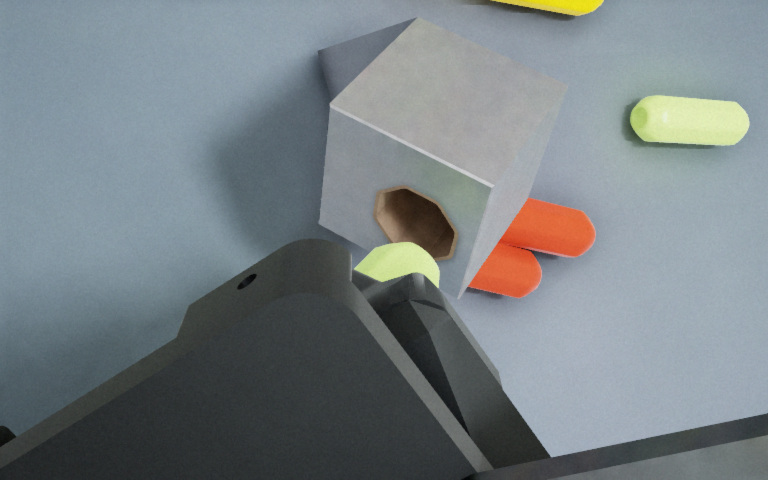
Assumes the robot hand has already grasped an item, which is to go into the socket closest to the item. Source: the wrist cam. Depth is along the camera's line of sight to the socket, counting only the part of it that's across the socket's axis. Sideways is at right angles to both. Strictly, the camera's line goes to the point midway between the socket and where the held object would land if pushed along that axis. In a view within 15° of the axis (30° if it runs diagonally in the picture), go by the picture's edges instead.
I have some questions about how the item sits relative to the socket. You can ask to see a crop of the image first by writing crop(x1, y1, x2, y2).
crop(330, 120, 610, 400)
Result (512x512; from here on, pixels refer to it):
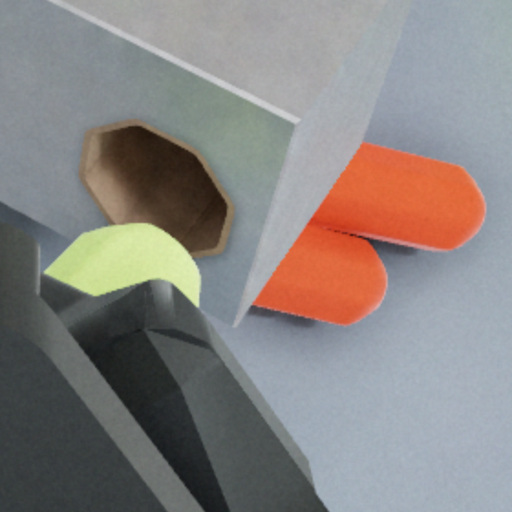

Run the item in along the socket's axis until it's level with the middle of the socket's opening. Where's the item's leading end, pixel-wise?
[215, 191]

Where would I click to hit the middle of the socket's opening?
[154, 192]

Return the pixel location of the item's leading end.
[166, 255]

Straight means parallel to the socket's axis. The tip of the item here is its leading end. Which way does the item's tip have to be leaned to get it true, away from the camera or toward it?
Away

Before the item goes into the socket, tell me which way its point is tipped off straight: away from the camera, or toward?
Toward

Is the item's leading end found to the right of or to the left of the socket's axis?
right

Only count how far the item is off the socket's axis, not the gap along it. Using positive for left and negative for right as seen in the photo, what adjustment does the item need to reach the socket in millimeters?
+6.3 mm

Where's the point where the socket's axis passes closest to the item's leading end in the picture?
[105, 254]

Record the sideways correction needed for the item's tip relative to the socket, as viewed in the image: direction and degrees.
Left, 6°

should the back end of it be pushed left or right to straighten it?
right

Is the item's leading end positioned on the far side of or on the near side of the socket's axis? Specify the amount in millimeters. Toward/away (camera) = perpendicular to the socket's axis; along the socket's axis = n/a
near side, 7.9 mm

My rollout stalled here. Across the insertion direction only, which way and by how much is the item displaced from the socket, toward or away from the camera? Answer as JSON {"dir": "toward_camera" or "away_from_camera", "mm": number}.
{"dir": "toward_camera", "mm": 7.9}
